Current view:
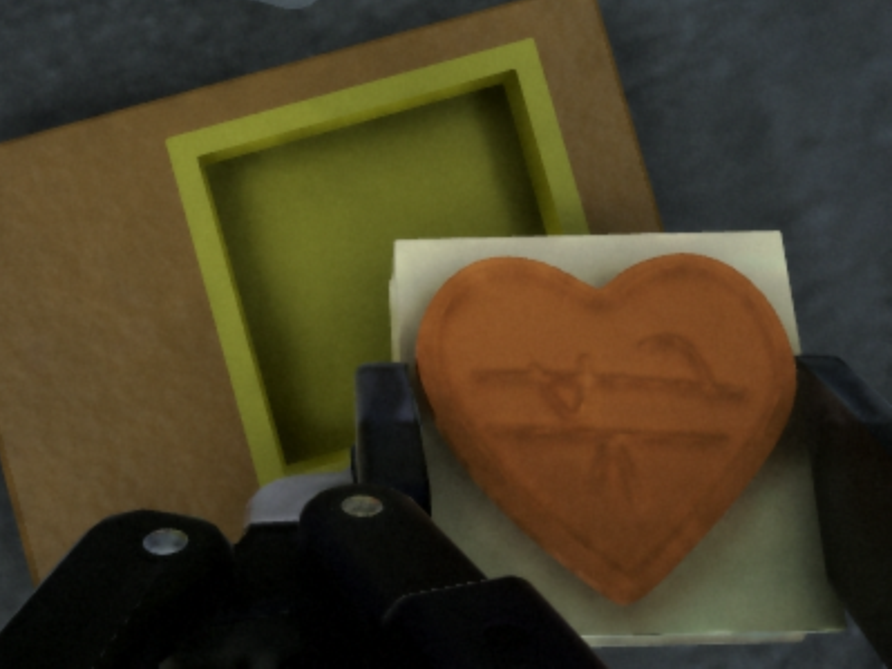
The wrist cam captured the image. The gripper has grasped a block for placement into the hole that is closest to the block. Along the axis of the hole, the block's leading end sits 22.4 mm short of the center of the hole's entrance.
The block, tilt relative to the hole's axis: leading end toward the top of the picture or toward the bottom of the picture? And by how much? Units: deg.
Down, 19°
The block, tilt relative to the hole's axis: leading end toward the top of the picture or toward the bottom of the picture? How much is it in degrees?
Down, 19°
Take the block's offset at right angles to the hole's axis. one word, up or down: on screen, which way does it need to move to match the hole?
up
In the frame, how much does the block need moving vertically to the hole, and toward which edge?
26 mm, toward the top edge
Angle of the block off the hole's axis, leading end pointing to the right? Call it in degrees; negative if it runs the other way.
1
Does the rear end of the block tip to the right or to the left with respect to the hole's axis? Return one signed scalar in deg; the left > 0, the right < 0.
1
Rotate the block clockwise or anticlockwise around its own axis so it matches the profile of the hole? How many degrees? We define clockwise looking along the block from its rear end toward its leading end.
Anticlockwise, 14°
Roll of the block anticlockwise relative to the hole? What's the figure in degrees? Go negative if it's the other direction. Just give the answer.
-14
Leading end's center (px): (582, 453)
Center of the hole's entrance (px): (400, 271)
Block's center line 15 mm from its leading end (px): (603, 427)
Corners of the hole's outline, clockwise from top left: (196, 156), (515, 68), (606, 386), (284, 476)
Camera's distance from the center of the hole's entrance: 20.0 cm
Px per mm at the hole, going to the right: 6.4
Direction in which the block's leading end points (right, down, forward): [0.01, 0.37, 0.93]
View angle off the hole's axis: 4°
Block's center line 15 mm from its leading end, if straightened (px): (607, 467)
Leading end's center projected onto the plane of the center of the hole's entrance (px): (552, 436)
